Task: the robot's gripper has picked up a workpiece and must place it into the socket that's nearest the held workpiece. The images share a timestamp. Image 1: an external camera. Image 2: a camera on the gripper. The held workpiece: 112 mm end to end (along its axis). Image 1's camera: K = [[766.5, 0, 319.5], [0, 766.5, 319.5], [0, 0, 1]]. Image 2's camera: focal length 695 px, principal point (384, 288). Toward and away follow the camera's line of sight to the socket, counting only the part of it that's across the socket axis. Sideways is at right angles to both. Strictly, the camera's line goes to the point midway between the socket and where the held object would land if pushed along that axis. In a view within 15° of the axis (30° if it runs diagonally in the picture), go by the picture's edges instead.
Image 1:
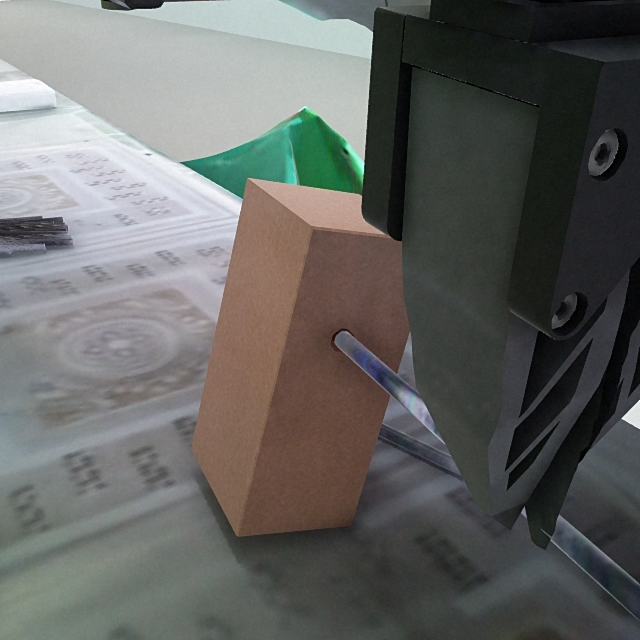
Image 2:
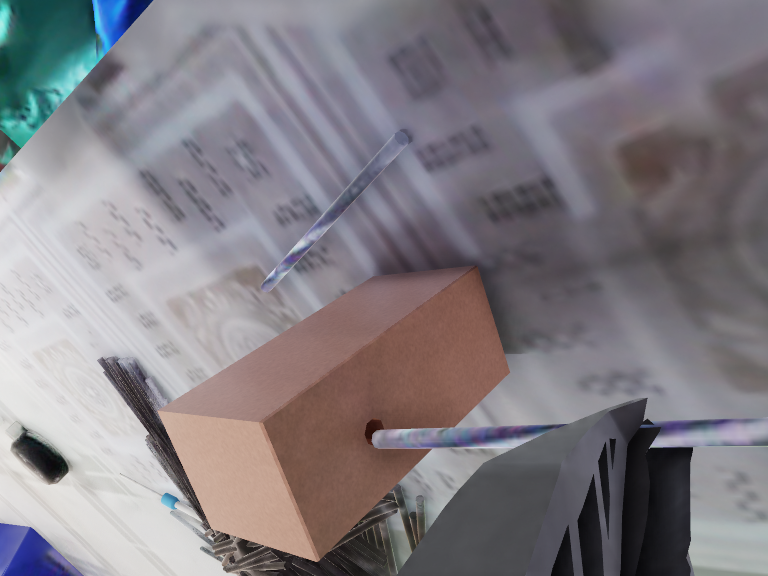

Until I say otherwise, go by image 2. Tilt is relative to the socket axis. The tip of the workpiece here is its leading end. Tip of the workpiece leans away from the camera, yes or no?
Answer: Yes
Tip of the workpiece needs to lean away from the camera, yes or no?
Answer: No
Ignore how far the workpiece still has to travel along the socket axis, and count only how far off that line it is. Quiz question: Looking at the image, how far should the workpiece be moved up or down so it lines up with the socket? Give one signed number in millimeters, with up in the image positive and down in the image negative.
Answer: +1.8 mm
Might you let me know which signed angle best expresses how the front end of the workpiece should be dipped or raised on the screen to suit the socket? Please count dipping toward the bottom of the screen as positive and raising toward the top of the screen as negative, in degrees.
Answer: -5°
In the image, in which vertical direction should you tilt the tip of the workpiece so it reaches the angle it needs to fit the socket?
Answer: Up
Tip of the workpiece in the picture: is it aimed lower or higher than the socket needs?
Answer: lower
